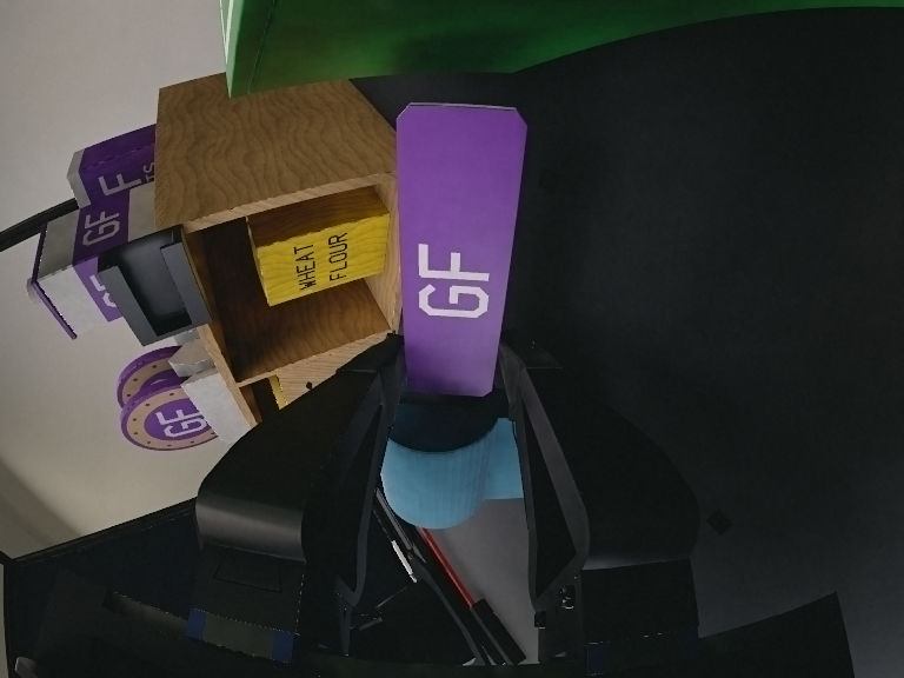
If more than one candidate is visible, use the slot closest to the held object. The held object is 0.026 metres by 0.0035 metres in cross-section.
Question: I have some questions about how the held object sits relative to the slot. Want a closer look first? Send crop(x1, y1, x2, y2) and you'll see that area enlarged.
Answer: crop(230, 30, 650, 450)
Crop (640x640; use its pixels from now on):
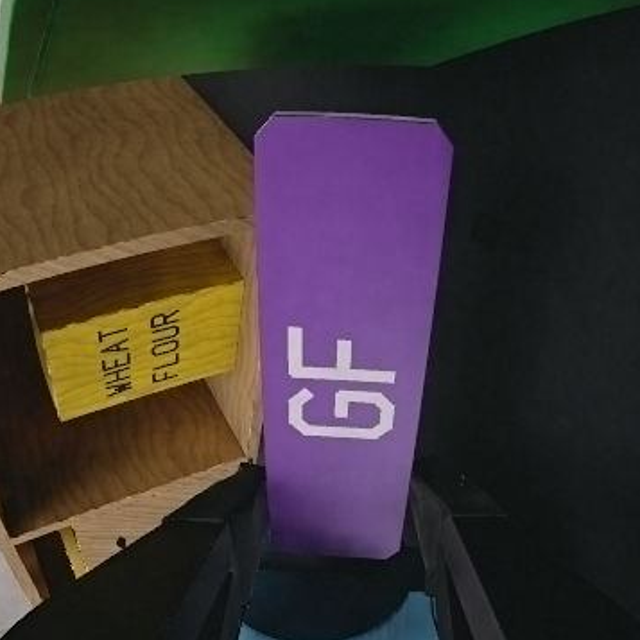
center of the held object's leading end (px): (334, 550)
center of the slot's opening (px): (312, 563)
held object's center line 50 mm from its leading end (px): (345, 336)
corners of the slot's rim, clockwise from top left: (251, 552), (375, 558), (375, 574), (248, 567)
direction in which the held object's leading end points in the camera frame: [-0.04, 0.74, 0.67]
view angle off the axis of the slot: 42 degrees
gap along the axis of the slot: 7.0 mm
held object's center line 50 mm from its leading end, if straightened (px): (341, 328)
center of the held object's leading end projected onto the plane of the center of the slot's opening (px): (334, 573)
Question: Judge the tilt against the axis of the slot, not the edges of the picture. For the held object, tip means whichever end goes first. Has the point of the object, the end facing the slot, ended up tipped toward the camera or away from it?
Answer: Away from it
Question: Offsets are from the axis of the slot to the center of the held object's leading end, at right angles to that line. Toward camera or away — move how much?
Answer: 2.8 mm away from the camera.
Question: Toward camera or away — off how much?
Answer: 2.8 mm toward the camera.
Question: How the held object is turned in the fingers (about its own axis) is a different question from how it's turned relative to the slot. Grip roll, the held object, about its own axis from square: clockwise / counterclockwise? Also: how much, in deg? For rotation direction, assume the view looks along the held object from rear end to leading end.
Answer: clockwise, 1 degree
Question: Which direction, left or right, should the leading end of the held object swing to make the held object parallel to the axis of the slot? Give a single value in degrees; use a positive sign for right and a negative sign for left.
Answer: 1
